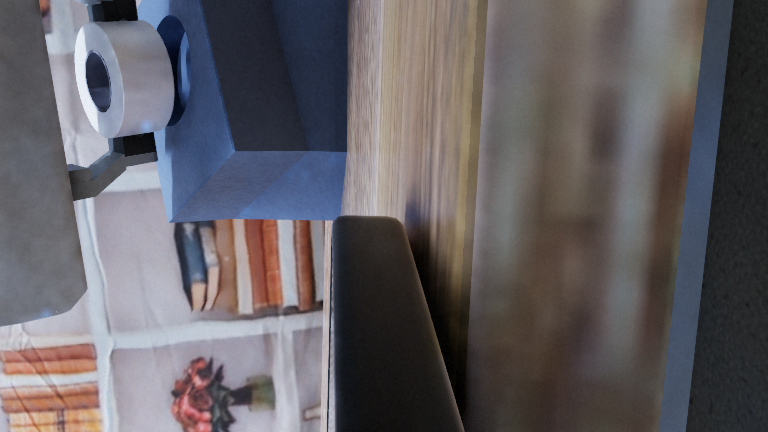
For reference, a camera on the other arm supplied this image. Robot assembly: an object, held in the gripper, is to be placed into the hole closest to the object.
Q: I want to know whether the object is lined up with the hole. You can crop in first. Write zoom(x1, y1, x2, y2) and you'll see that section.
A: zoom(50, 0, 260, 210)
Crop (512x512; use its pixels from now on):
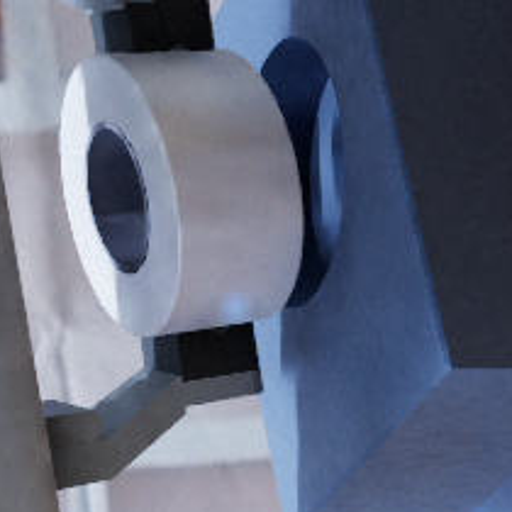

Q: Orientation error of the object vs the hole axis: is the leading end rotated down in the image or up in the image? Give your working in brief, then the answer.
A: Leading end at [239, 186]
20 mm back along its center line: [141, 195]
If it were straight, that would be at [136, 180]
The difference has a component of 15.2 px down in the image
At about 5.3 px/mm, that's 15.2 / 5.3 = 2.9 mm
Its back end leans asin(2.9 / 20) = 8° that way, so its leading end points up in the image
Answer: Up

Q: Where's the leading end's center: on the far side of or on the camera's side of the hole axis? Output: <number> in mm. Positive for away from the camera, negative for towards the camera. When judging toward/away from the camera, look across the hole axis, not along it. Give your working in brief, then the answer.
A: Leading end at [239, 186], hole at [290, 173]
Gap along the axis ≈ 10.8 mm
Pushed straight in, it lands at [292, 190]
Its miss has a component of 2.0 px towards the camera
Scale that way ≈ 1.86 px/mm
Offset = 2.0 / 1.86 = 1.1 mm
Answer: -1.1

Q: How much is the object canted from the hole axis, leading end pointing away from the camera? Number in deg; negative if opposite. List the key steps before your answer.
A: If it were straight, the object would be seen about 70° from end-on
It's seen about 65° from end-on
Its back end leans 70 - 65 = 5° towards the camera, so its leading end points away from the camera
Answer: 5
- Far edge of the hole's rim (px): [242, 171]
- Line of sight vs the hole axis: 69°
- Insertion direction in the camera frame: [0.79, -0.06, 0.61]
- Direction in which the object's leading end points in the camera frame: [0.73, -0.21, 0.65]
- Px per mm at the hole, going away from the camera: 1.9
